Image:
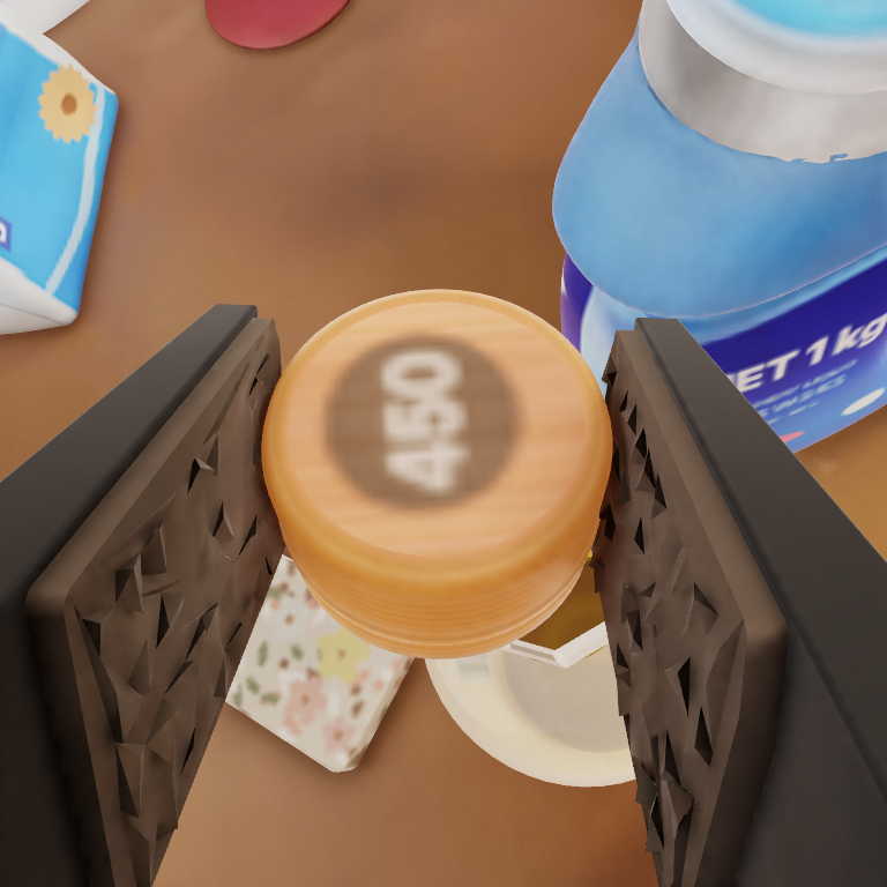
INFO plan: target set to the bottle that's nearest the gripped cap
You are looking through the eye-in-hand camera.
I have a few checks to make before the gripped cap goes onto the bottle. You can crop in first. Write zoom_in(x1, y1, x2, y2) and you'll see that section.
zoom_in(210, 330, 730, 850)
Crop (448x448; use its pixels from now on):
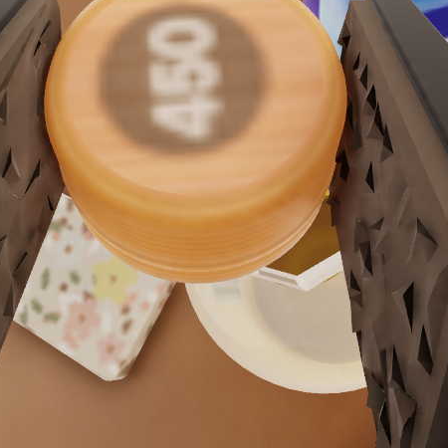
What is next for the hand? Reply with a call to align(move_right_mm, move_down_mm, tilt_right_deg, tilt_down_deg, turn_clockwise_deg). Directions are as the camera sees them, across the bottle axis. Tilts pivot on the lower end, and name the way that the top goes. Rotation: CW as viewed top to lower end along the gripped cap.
align(6.6, -0.3, -11, 11, 0)
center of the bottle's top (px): [287, 204]
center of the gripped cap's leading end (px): [198, 155]
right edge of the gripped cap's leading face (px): [329, 159]
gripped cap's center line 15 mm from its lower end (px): [195, 94]
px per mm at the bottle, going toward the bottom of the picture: 5.9
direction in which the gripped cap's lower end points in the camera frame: [0.02, 0.49, 0.87]
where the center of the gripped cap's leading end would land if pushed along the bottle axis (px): [248, 208]
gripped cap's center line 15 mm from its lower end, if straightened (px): [166, 120]
